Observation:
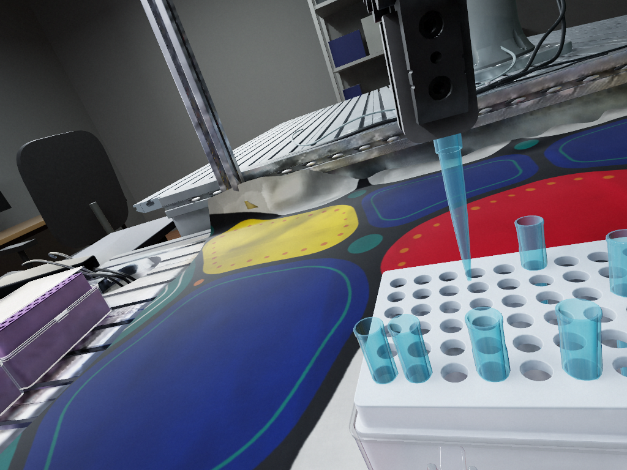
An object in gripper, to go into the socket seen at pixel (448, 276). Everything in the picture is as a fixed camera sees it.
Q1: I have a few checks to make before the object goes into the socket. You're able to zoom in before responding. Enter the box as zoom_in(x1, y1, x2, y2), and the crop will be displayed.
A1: zoom_in(410, 210, 520, 320)
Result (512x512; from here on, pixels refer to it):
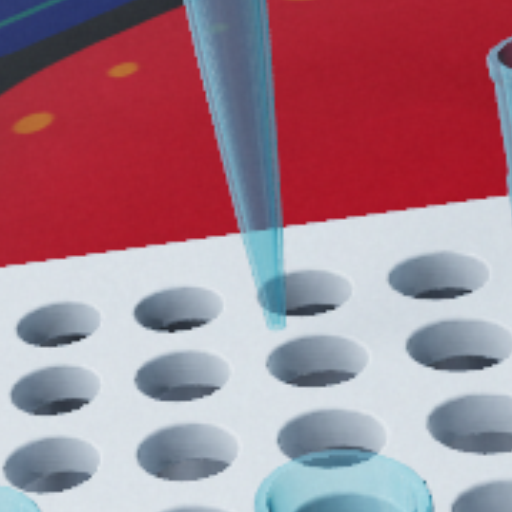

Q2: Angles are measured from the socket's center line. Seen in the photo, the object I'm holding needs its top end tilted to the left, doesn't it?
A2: Yes

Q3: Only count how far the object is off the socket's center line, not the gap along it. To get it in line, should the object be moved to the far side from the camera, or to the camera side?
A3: To the far side from the camera, 8.2 mm.

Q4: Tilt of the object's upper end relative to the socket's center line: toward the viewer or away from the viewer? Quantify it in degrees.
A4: 1 degree away

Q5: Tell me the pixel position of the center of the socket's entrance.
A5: (178, 307)

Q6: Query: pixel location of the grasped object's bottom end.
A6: (276, 326)

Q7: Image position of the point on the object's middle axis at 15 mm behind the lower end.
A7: (252, 169)

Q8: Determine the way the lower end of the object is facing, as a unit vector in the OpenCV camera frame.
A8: [0.28, 0.89, 0.35]

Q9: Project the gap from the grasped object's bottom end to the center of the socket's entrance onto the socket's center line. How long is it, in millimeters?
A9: 1.8 mm

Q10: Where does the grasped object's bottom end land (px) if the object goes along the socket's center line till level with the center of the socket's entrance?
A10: (280, 344)
